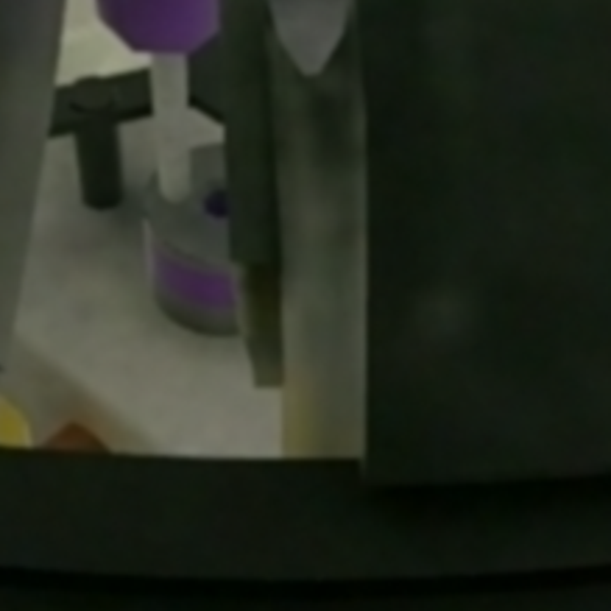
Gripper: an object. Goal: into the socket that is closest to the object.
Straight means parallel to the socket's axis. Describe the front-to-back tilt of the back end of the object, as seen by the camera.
Leaning toward the camera
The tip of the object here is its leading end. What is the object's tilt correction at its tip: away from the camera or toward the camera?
The tip needs 18° toward the camera.
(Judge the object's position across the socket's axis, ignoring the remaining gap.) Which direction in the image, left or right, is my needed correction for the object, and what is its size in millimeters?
Right, 8.2 mm
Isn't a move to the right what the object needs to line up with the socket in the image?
Yes
